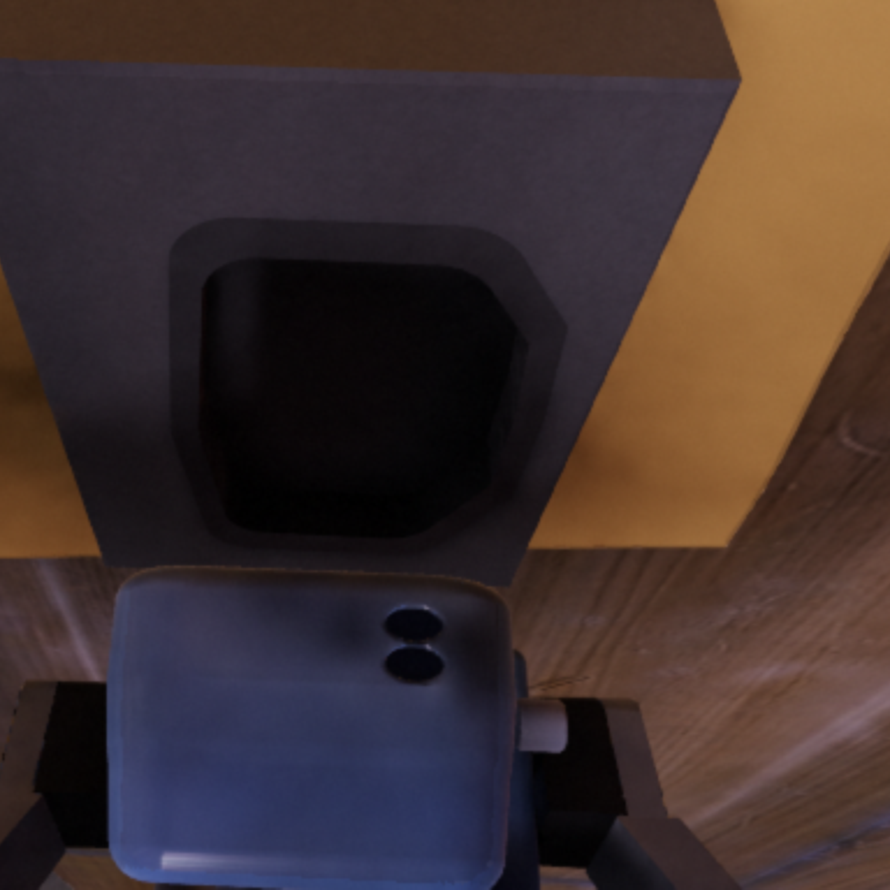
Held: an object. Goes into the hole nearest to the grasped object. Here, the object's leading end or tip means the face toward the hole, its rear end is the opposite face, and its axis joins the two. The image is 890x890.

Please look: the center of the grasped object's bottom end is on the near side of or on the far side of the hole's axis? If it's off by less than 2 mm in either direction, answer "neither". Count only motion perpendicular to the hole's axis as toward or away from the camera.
near side
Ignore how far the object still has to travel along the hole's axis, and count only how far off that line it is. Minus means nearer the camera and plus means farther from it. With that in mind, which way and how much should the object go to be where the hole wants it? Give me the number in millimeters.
+14.6 mm
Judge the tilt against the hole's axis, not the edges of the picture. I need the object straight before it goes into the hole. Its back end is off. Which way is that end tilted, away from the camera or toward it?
Away from the camera.
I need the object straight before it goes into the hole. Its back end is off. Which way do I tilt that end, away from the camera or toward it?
Toward the camera.
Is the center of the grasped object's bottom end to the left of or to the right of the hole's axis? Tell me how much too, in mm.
3.1 mm left
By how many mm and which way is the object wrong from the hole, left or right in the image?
3.1 mm left
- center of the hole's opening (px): (352, 426)
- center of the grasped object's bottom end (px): (327, 638)
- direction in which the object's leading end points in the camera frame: [0.04, -0.92, 0.40]
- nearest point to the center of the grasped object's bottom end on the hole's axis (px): (347, 674)
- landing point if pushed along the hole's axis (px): (335, 379)
